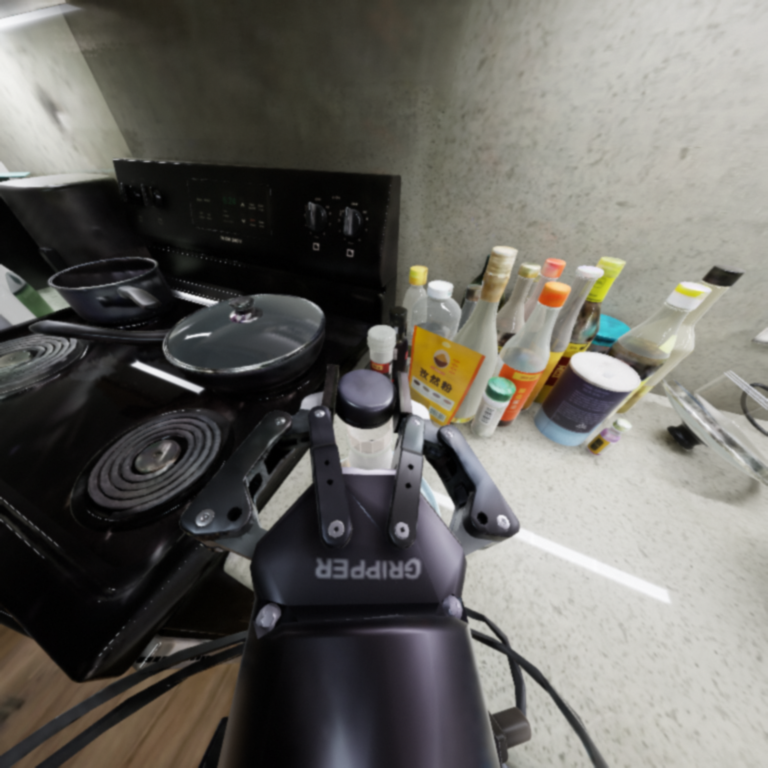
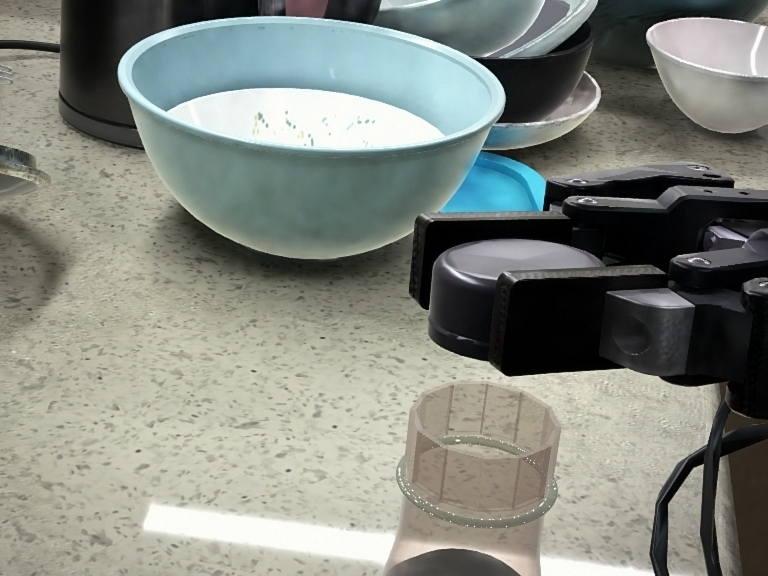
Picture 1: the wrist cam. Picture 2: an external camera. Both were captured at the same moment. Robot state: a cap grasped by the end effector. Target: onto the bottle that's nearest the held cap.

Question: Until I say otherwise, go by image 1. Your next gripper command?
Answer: Swing the cap's rear end 9° to the left, pivoting on its lower end. Shift the cap 3.5 mm to the right and 3.5 mm further from the camera. Then slide it straight on.
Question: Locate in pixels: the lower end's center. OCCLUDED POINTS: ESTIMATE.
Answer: (364, 405)
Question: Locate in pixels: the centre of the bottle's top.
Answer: (369, 423)
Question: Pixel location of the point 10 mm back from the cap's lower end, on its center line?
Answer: (366, 395)
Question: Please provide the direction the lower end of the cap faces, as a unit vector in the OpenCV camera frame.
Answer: [-0.18, 0.73, 0.65]
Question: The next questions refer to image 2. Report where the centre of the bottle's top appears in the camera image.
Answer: (485, 418)
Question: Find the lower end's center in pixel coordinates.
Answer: (517, 334)
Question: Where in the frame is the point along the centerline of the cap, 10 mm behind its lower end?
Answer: (519, 292)
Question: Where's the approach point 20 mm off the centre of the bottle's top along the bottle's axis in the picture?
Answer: (495, 343)
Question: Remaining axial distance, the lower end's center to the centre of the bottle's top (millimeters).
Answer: 23.9 mm
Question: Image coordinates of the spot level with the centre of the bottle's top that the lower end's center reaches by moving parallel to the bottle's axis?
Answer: (505, 424)
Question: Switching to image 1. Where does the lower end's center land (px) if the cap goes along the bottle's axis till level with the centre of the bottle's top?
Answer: (365, 426)
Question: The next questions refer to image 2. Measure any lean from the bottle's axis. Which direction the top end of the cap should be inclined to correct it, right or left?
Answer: It should be inclined to the right.
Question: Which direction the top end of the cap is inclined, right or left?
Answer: It is inclined to the left.
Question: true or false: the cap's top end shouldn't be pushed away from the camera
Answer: true
